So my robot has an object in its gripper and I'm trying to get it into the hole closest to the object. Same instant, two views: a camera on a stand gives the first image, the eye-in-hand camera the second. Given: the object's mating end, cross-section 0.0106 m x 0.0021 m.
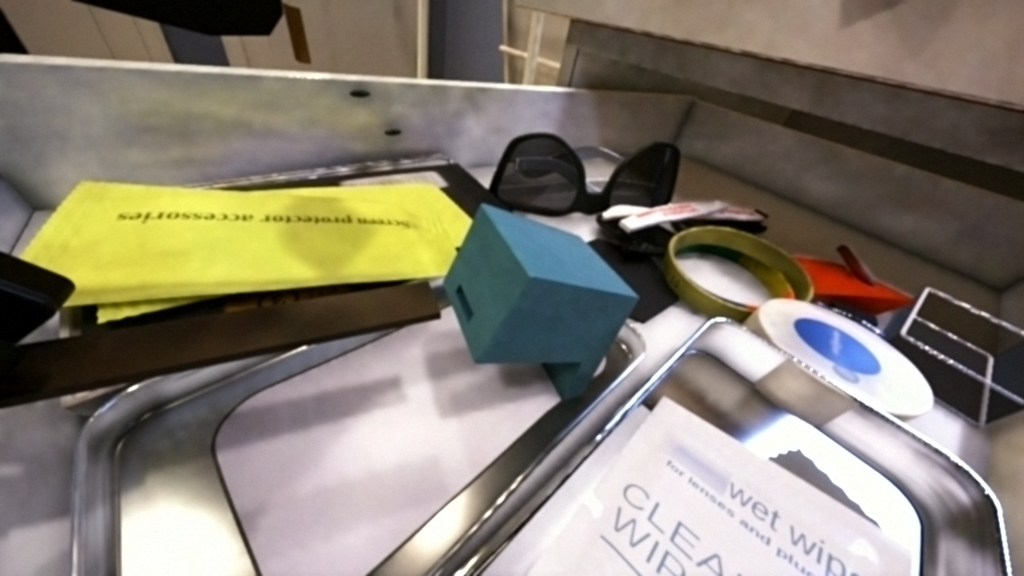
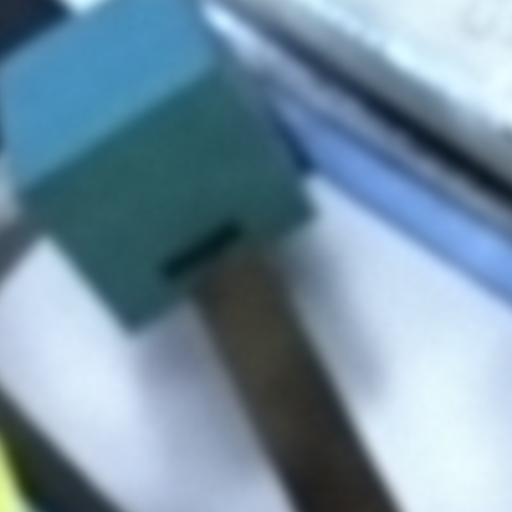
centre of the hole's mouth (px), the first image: (464, 302)
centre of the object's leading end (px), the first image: (435, 299)
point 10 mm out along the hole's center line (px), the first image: (426, 298)
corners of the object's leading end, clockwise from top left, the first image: (430, 280), (440, 312), (441, 319), (431, 287)
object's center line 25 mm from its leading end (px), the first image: (309, 322)
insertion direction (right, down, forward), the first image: [0.79, 0.13, 0.60]
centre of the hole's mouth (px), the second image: (201, 251)
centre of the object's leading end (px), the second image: (223, 262)
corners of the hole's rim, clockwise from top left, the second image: (156, 268), (233, 218), (245, 235), (169, 284)
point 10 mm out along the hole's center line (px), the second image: (216, 292)
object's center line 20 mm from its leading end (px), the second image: (289, 392)
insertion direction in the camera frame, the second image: [-0.32, -0.41, 0.85]
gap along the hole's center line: 9.4 mm
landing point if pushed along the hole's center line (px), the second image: (209, 225)
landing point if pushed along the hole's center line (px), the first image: (471, 303)
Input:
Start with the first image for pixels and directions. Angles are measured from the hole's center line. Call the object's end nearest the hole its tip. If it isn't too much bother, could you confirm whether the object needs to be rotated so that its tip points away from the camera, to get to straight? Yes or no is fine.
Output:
Yes
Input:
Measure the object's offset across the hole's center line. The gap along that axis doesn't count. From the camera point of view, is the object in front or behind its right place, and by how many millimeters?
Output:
In front, 3.8 mm
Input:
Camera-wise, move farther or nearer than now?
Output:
Farther
